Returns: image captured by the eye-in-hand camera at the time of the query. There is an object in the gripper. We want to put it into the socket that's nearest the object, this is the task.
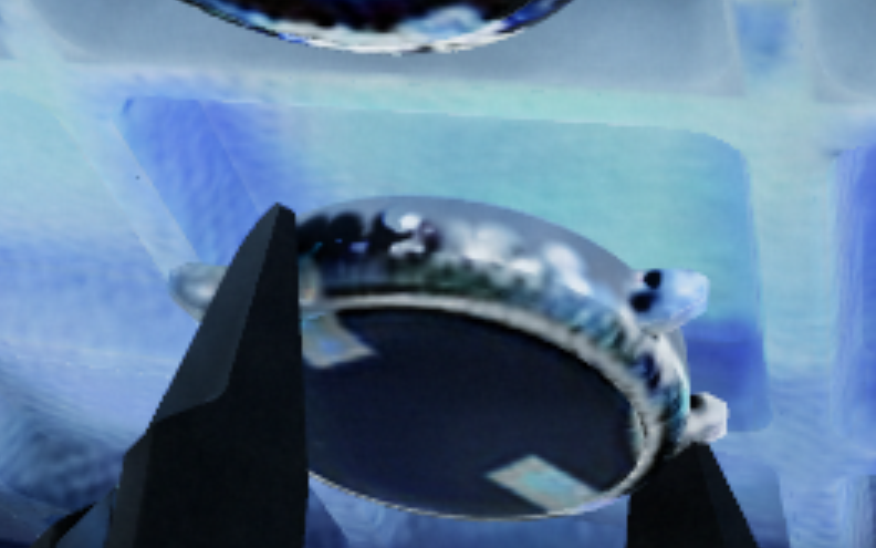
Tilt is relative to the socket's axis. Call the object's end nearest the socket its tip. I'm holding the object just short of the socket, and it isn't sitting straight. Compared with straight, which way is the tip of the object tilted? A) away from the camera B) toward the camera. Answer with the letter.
A

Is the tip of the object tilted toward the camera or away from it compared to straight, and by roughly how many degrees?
Away from the camera, 8°
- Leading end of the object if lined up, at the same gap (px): (454, 313)
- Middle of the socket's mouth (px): (461, 280)
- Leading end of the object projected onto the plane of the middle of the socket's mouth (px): (460, 277)
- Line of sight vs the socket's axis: 65 degrees

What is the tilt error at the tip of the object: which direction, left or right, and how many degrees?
Left, 4°

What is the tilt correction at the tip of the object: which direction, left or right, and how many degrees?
Right, 4°
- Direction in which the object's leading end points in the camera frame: [0.18, -0.72, 0.67]
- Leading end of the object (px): (453, 310)
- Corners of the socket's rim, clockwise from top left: (89, 89), (749, 138), (779, 443), (269, 374)
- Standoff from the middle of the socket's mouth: 3.7 mm
